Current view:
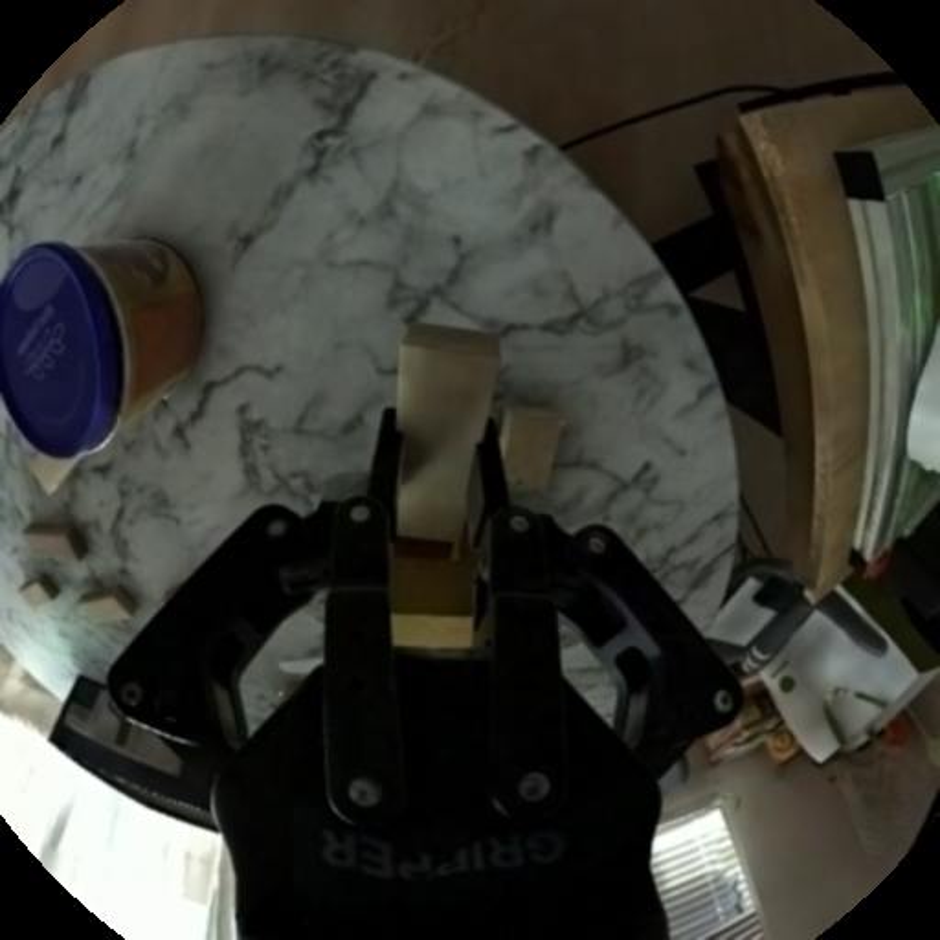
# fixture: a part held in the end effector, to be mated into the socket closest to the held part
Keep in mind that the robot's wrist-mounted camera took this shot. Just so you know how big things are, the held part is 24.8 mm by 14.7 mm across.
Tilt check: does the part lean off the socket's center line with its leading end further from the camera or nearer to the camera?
nearer
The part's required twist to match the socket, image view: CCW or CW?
CCW
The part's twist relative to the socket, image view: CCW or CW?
CW
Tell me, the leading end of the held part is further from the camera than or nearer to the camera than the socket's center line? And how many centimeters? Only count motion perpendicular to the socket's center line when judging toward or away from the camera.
further, 0.30 cm
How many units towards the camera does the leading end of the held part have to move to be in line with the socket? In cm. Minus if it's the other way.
0.30
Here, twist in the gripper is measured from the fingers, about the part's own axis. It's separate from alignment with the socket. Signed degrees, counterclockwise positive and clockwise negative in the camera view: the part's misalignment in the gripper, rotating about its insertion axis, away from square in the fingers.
-5°
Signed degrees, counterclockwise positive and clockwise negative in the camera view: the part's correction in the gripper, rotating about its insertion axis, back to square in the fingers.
5°
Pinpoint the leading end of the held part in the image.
[428, 524]
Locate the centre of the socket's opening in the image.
[425, 540]
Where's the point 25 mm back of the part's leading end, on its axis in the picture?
[434, 477]
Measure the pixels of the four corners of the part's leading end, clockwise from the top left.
[398, 505], [461, 514], [460, 544], [392, 535]
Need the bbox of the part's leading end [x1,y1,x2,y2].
[392, 505, 461, 544]
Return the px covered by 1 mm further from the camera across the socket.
2.1
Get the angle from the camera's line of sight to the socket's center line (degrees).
34°
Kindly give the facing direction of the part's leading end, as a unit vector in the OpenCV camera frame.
[-0.15, 0.72, 0.68]
